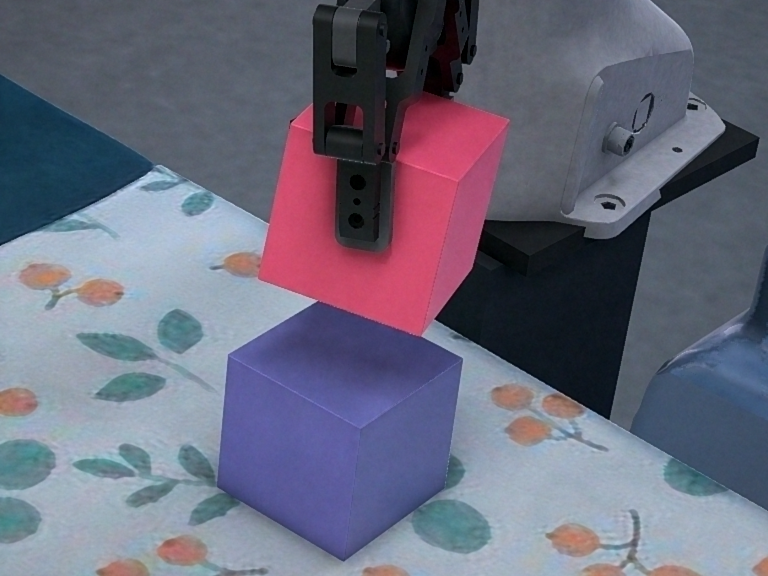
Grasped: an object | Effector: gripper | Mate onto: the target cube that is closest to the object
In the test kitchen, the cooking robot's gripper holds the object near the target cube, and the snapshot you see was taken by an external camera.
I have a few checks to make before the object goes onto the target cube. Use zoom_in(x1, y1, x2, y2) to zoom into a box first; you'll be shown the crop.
zoom_in(130, 90, 570, 530)
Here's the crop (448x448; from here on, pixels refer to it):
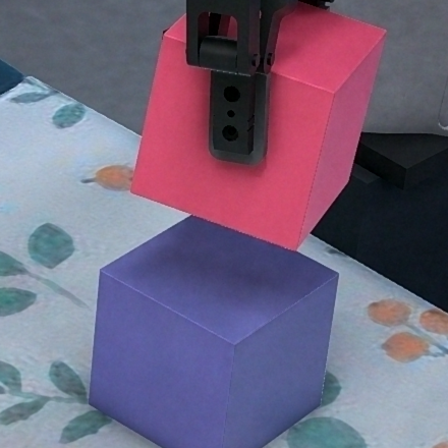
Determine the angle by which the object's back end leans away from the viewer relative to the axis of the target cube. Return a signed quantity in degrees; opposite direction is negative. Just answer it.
5
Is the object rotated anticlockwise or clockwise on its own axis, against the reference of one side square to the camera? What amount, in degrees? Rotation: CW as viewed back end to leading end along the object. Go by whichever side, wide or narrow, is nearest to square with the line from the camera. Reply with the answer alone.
Clockwise, 13°
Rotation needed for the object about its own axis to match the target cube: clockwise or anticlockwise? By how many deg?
Clockwise, 18°
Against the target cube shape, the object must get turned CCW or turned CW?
CW
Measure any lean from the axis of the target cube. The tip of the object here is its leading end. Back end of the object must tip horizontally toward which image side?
Left
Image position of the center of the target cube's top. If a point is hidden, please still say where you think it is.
(220, 270)
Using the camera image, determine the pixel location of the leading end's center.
(241, 187)
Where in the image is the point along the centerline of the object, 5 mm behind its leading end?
(243, 176)
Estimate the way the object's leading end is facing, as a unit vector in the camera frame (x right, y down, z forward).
[-0.20, 0.86, 0.47]
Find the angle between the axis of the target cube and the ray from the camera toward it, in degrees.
56°
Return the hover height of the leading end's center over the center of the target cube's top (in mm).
41 mm
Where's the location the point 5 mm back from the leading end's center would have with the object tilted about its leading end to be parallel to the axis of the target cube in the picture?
(242, 177)
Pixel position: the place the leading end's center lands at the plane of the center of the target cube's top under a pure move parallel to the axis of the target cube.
(230, 271)
